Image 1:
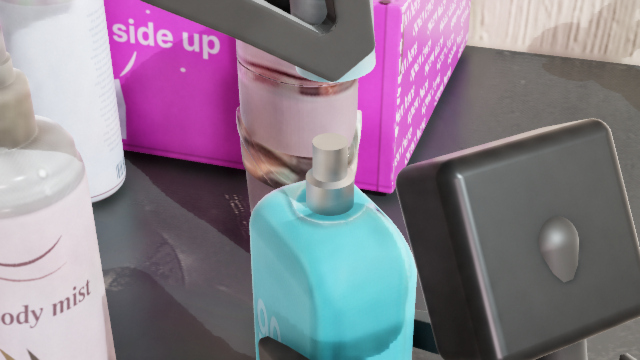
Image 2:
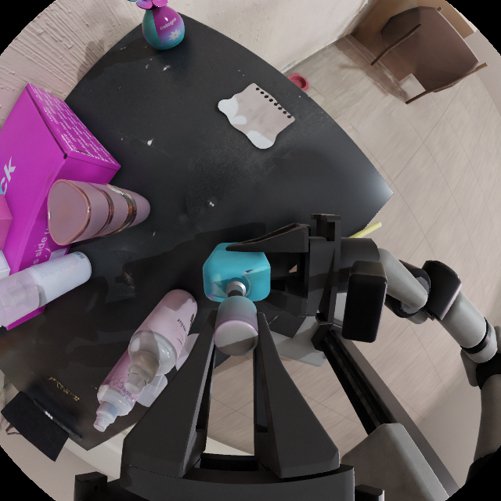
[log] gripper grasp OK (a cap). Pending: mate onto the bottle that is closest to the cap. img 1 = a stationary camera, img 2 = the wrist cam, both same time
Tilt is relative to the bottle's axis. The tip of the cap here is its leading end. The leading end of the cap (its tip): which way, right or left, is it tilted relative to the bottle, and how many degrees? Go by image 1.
Right, 4°
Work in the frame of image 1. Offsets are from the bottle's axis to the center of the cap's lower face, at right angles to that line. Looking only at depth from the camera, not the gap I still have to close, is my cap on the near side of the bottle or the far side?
It's on the near side.
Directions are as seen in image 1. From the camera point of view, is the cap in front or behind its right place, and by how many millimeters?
In front, 1.2 mm
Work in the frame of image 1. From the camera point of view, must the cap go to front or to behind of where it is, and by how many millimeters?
To behind, 1.2 mm
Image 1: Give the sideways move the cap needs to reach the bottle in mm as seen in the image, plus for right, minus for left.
-1.4 mm
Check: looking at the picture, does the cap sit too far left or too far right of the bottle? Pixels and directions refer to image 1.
Too far right
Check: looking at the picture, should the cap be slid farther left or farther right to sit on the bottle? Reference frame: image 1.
Farther left
